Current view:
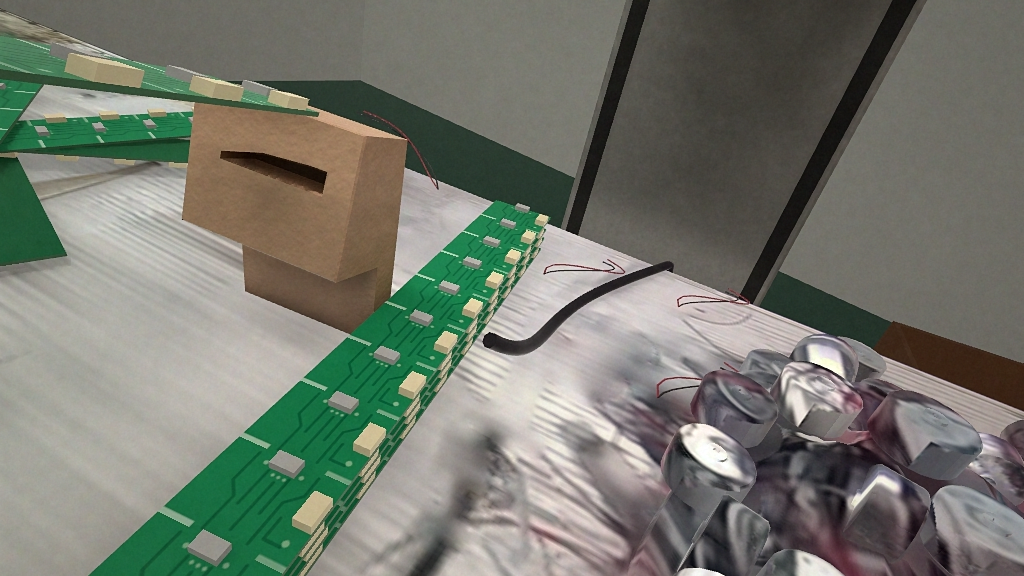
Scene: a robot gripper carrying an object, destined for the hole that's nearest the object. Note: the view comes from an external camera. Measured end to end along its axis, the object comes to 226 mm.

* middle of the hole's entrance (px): [272, 164]
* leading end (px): [264, 92]
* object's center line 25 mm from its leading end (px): [186, 78]
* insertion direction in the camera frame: [0.26, -0.22, 0.94]
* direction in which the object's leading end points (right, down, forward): [0.18, -0.24, 0.95]
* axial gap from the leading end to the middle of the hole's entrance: 8.6 mm
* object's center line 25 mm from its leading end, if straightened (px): [177, 76]
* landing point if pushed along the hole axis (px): [287, 96]
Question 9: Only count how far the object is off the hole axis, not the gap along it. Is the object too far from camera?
No
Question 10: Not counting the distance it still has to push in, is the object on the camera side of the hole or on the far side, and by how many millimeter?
On the camera side, 5.5 mm.
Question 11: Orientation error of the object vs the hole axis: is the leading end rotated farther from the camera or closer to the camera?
farther
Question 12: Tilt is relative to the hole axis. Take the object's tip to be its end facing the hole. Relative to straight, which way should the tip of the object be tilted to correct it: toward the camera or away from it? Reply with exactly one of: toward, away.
toward
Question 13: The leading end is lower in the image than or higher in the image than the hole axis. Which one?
higher
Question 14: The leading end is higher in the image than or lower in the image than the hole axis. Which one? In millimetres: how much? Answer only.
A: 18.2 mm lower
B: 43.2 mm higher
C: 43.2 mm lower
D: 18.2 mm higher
D
